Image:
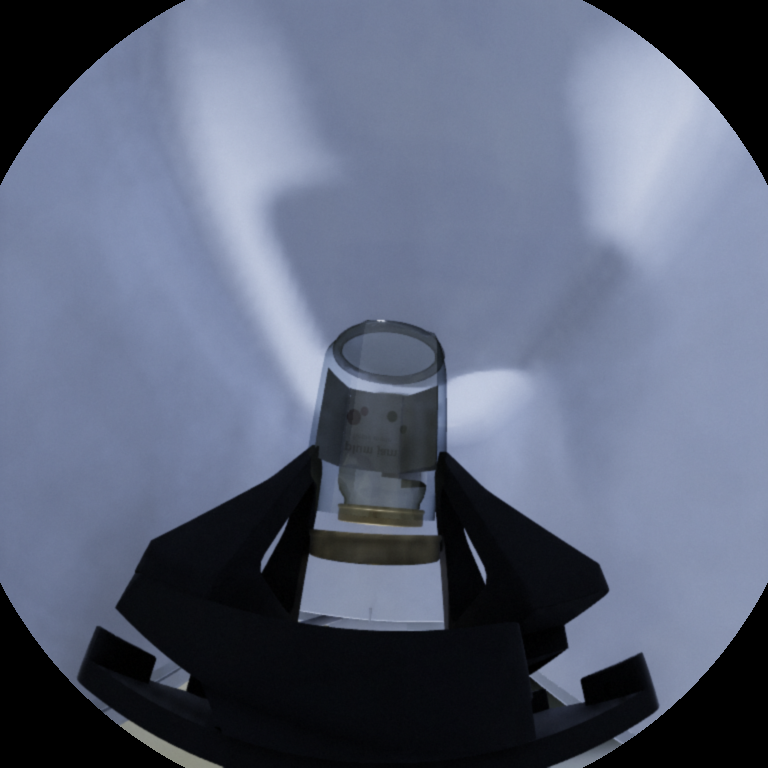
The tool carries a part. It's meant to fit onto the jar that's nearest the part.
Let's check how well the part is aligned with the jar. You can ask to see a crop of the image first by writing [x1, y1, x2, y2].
[250, 430, 450, 630]
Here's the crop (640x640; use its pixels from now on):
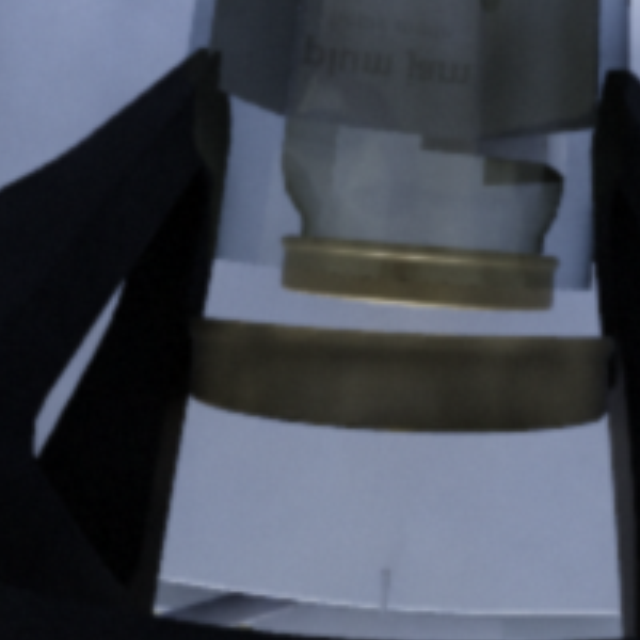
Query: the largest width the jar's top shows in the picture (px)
383 px
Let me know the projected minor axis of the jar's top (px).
6 px
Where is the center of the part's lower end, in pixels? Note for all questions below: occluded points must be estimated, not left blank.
(401, 334)
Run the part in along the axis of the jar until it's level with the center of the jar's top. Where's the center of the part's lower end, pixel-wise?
(405, 280)
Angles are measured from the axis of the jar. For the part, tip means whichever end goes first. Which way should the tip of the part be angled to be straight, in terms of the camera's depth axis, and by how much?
Toward the camera, 4°
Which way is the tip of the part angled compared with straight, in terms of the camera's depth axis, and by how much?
Away from the camera, 4°
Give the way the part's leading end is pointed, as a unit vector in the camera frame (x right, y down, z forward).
[0.04, -0.87, 0.49]
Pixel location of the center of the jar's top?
(399, 279)
